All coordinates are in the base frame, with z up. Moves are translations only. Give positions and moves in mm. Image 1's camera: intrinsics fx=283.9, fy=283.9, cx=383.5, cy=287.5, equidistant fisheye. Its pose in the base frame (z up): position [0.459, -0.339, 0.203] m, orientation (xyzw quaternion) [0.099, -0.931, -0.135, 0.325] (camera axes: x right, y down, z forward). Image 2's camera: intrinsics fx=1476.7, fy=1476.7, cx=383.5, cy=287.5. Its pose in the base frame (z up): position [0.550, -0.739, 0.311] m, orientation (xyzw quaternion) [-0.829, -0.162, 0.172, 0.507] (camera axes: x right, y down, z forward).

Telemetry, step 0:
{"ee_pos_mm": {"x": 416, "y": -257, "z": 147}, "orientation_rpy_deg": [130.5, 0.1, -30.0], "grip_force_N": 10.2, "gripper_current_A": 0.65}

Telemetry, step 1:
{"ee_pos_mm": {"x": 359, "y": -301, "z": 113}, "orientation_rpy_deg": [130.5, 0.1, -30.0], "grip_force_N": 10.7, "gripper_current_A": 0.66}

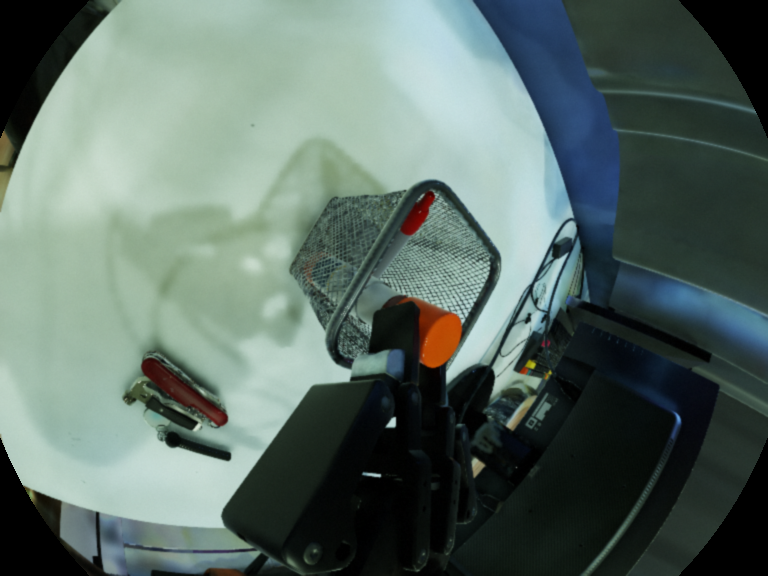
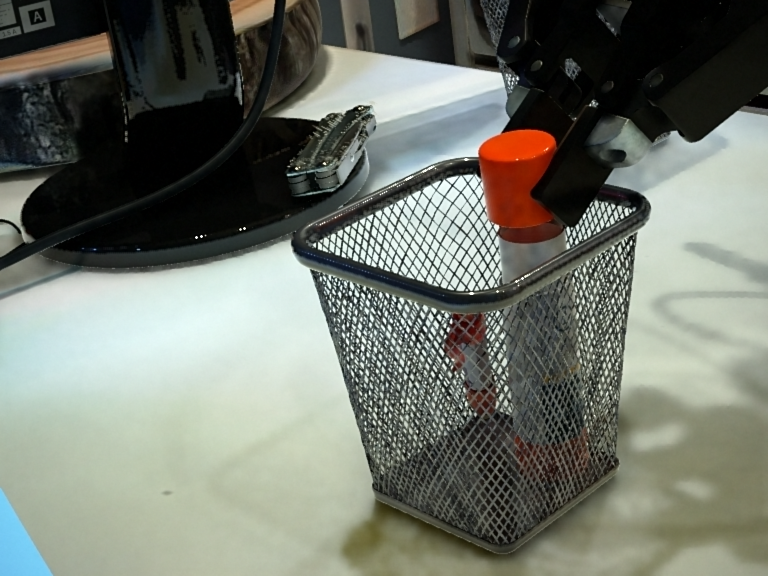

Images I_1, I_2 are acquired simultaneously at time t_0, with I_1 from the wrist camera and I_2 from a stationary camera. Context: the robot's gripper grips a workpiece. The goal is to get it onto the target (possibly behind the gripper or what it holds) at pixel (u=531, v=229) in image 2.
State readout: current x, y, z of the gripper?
{"x": 359, "y": -301, "z": 113}

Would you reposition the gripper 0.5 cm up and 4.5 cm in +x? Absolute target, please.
{"x": 404, "y": -301, "z": 118}

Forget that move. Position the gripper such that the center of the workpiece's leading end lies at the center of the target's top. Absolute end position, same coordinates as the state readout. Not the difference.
{"x": 361, "y": -301, "z": 106}
